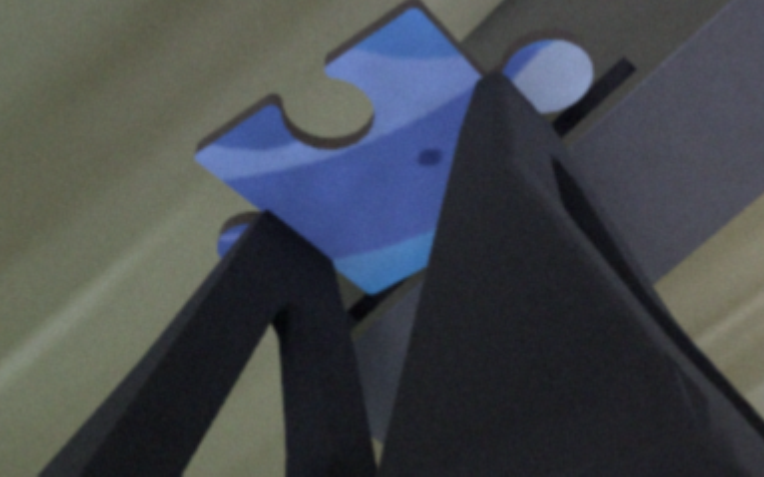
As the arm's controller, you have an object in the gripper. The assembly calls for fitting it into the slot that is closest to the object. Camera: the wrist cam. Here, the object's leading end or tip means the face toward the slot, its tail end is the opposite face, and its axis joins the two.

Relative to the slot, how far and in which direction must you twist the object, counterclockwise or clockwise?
Twist it 15° counterclockwise.
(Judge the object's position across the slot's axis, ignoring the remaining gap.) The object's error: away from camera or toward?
Toward the camera.
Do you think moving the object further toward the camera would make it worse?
Yes
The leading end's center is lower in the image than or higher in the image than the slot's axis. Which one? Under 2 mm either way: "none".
Lower
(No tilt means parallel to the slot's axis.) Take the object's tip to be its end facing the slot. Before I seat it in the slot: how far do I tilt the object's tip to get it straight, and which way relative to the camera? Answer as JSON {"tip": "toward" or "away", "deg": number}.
{"tip": "toward", "deg": 9}
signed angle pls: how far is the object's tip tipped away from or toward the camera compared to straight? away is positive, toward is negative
+9°
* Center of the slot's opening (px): x=481, y=199
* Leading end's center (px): x=469, y=237
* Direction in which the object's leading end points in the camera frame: [0.62, 0.57, 0.54]
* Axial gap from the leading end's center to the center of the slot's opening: 5.2 mm
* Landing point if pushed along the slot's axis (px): x=491, y=255
